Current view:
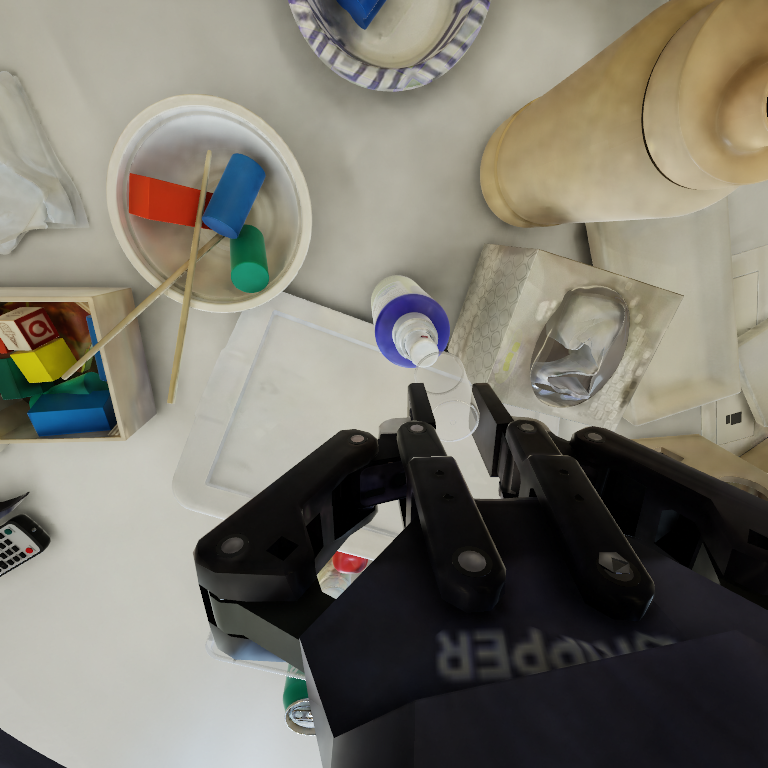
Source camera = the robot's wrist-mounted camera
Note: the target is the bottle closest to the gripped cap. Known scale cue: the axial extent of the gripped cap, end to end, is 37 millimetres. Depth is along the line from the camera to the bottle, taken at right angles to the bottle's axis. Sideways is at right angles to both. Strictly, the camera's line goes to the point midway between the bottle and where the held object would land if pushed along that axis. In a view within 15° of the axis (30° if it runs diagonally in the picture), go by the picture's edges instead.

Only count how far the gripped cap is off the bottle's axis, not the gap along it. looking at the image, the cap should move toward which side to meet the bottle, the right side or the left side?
the left side
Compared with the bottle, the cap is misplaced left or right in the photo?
Right
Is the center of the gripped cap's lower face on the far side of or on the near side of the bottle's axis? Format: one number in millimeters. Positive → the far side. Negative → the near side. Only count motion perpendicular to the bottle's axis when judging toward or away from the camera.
-0.1
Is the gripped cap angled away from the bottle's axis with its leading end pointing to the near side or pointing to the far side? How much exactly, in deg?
near side, 10°
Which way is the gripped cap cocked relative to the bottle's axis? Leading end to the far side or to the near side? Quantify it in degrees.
near side, 10°
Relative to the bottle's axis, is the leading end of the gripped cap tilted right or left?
right
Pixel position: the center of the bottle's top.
(424, 353)
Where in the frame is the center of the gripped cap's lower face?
(439, 373)
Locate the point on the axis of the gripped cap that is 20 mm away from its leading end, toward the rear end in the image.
(446, 397)
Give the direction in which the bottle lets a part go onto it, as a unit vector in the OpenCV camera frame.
[-0.05, -0.34, 0.94]
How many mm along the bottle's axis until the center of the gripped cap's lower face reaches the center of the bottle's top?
37.2 mm
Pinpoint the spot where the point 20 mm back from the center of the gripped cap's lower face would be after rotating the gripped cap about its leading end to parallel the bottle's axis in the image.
(447, 388)
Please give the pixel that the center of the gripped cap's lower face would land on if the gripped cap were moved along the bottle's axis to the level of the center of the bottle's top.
(427, 352)
